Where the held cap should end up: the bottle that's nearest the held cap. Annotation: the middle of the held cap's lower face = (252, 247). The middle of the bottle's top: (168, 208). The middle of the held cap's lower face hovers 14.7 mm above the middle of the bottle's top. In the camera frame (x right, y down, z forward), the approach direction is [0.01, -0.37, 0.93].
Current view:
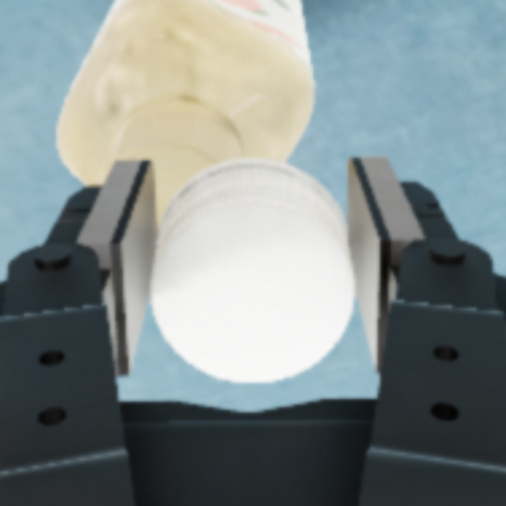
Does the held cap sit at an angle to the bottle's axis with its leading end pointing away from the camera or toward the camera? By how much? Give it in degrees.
8° away

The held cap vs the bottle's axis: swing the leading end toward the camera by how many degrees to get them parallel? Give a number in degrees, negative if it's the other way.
+8

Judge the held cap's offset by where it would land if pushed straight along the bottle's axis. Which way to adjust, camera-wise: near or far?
Far.

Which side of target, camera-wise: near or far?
Near.

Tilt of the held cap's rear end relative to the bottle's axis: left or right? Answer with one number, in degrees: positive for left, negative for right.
+1

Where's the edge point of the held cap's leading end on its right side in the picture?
(348, 256)

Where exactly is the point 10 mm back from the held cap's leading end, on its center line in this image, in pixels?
(252, 272)

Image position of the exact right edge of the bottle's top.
(243, 214)

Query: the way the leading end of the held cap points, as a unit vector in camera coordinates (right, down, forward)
[0.00, -0.25, 0.97]

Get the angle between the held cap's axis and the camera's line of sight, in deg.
27

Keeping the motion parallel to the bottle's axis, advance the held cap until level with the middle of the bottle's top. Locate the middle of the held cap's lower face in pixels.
(252, 207)
